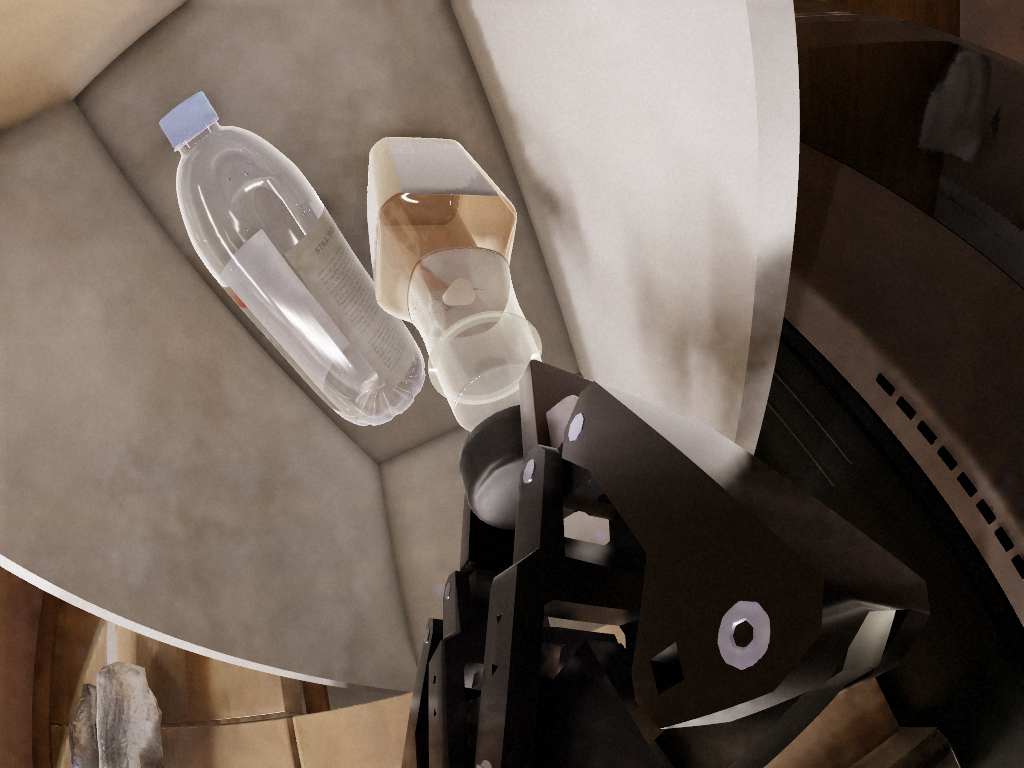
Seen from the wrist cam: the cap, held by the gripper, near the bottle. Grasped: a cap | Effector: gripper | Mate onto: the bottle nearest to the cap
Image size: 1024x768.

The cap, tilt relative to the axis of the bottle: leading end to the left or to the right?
right

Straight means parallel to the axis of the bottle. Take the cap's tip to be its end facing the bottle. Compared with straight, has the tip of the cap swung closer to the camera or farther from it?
farther

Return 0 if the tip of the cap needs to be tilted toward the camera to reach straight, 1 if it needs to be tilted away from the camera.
0

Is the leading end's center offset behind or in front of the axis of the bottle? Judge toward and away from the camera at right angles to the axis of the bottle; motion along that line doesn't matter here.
behind

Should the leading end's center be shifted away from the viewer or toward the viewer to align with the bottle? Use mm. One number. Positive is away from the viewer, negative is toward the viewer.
-8.2

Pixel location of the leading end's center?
(524, 451)

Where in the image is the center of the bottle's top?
(503, 402)

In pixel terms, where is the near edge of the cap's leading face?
(507, 406)

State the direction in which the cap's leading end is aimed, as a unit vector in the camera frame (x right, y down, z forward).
[-0.20, -0.62, 0.76]

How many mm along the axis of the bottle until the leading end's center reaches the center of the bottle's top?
14.1 mm

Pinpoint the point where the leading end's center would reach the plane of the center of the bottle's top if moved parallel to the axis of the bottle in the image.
(511, 418)
